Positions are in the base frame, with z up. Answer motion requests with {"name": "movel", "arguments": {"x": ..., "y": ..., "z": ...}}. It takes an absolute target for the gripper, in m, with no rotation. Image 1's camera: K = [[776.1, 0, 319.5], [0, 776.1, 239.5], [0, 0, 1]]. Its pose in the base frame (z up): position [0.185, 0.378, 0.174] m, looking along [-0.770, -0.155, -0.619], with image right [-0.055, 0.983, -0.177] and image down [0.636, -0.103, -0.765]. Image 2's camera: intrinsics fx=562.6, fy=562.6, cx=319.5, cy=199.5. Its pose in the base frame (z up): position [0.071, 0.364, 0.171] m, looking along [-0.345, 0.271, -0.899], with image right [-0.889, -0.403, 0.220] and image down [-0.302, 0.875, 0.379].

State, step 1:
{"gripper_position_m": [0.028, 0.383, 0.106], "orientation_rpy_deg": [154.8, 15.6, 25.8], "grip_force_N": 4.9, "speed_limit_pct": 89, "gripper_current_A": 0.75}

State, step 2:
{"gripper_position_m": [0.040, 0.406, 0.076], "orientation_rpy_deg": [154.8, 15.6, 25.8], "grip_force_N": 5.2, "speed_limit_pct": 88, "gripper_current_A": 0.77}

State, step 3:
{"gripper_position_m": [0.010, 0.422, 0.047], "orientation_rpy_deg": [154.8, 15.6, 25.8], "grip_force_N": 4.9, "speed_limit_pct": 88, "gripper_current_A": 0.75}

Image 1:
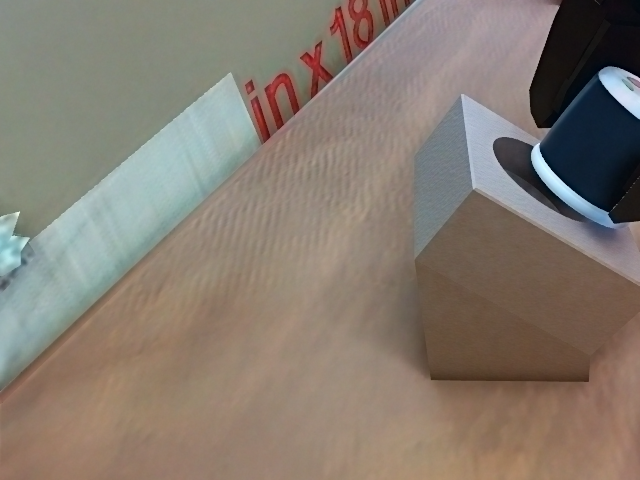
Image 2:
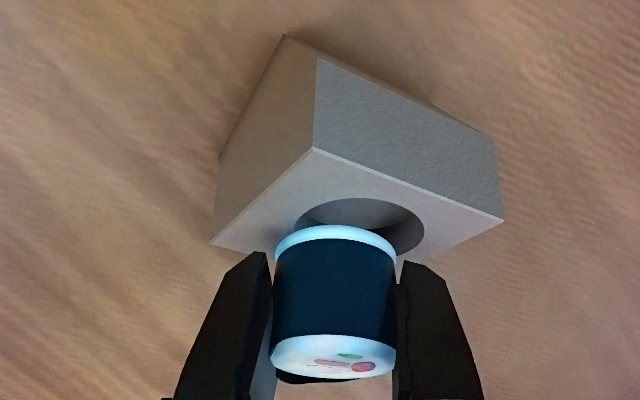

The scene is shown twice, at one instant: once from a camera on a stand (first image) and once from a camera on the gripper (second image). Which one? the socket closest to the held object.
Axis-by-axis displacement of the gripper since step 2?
[-0.030, 0.016, -0.029]

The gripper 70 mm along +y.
{"name": "movel", "arguments": {"x": 0.010, "y": 0.492, "z": 0.047}}

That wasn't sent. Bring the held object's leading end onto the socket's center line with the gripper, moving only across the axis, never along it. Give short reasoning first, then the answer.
Now at [0.010, 0.422, 0.047]
Move by [-0.002, -0.007, 0.005]
x: 0.010 - 0.002 = 0.008
y: 0.422 - 0.007 = 0.415
z: 0.047 + 0.005 = 0.052
=> {"name": "movel", "arguments": {"x": 0.008, "y": 0.415, "z": 0.052}}
